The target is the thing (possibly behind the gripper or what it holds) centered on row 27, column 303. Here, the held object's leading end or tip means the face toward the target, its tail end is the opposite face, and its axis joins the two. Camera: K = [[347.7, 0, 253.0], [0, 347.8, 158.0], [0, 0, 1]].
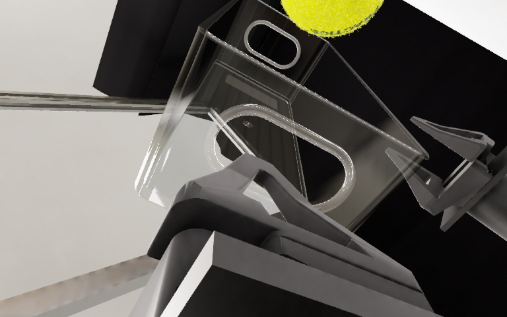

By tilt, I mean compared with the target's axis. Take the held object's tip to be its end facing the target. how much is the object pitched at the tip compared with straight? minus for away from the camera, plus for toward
-3°

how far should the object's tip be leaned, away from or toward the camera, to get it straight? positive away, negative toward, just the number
-3°
